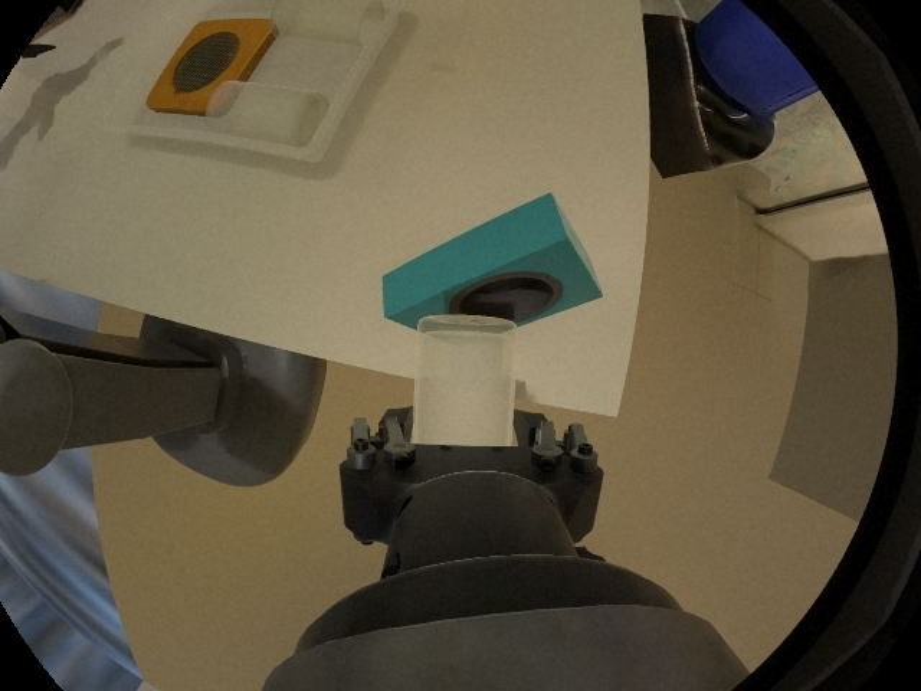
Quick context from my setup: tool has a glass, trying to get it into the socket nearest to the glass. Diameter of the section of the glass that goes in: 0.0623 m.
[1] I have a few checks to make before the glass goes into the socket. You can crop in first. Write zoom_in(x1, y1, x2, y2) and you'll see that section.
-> zoom_in(300, 150, 620, 470)
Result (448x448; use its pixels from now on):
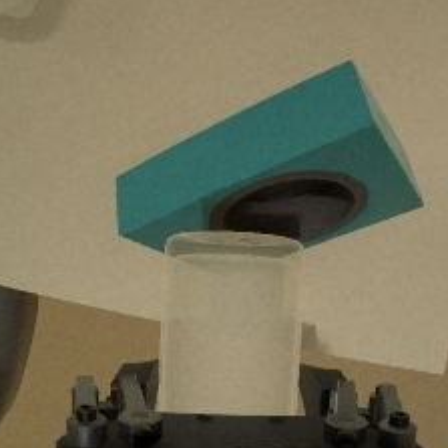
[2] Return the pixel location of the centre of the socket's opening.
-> (289, 214)
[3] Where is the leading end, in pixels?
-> (235, 239)
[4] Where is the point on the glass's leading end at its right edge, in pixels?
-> (301, 241)
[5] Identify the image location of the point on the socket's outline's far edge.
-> (291, 240)
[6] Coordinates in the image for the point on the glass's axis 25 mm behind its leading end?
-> (232, 295)
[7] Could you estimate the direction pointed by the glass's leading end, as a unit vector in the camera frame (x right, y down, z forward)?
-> [0.05, -1.00, 0.04]
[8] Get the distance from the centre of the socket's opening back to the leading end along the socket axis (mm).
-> 10.4
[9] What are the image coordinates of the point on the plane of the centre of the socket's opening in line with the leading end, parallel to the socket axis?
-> (232, 218)
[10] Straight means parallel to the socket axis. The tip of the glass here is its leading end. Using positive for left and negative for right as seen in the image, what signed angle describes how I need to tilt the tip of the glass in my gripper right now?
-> 13°
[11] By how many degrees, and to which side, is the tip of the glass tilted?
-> 13° to the right
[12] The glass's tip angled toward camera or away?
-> toward
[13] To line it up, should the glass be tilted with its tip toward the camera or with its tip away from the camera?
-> Tilt it 17° with its tip away from the camera.
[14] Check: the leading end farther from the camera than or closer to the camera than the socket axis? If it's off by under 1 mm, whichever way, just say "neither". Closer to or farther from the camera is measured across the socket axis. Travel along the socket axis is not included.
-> closer
